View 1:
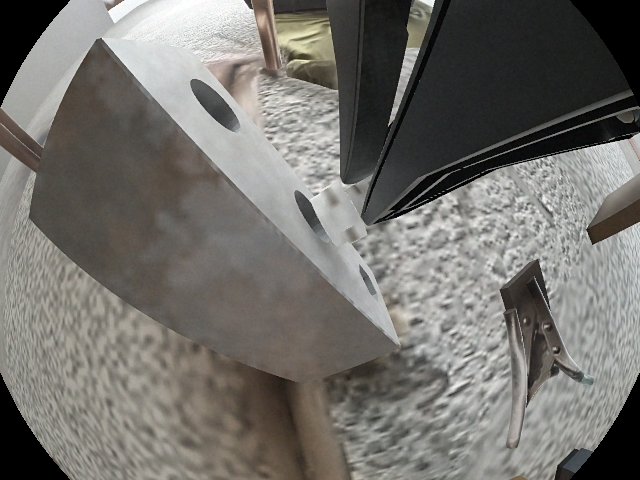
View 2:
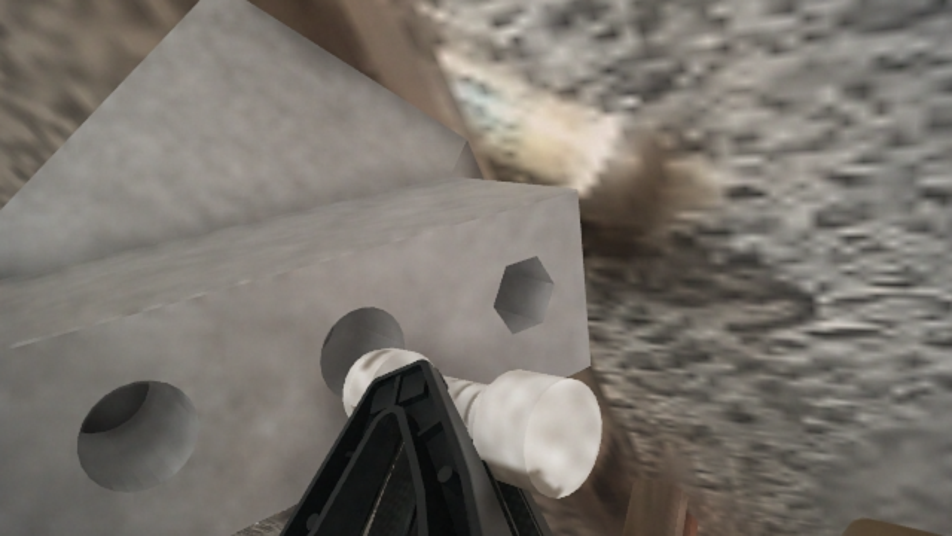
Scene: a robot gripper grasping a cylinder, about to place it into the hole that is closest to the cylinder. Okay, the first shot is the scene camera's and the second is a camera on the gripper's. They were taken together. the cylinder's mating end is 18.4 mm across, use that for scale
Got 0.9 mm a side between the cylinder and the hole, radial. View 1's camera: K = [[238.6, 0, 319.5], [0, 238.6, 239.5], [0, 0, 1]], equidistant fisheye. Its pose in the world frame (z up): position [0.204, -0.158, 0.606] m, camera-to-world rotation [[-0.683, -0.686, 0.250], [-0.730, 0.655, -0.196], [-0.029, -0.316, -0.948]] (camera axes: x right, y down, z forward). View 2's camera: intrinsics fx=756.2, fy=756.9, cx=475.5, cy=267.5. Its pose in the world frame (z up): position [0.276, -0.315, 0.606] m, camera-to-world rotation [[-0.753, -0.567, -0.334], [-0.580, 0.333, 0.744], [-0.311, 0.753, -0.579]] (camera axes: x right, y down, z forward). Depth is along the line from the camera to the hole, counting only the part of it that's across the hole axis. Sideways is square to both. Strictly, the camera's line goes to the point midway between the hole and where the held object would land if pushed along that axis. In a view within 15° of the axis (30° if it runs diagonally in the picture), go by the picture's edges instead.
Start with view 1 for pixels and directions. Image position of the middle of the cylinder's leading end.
(322, 224)

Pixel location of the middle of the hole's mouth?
(312, 215)

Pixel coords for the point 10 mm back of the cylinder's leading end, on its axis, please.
(351, 207)

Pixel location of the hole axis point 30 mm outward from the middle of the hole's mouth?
(391, 167)

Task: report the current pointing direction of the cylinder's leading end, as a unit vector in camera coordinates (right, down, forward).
[-0.86, 0.49, 0.11]

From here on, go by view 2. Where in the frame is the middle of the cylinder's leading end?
(375, 390)

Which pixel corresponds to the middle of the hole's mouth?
(364, 354)

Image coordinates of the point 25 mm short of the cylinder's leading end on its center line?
(454, 409)

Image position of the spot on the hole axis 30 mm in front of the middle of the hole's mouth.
(447, 394)

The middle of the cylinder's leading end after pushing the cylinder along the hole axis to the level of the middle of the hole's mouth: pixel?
(369, 386)

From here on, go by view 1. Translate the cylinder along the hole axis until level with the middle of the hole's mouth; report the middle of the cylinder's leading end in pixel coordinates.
(315, 229)

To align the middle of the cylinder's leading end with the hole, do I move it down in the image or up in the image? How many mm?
4.0 mm up

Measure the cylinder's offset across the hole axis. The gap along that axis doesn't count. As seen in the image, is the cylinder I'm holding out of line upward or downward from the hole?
downward

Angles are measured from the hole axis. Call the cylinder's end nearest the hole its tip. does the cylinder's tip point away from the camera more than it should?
no

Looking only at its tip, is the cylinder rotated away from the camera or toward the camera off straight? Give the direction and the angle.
Toward the camera, 8°

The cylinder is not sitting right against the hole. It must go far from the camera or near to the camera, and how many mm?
Far from the camera, by 6.2 mm.
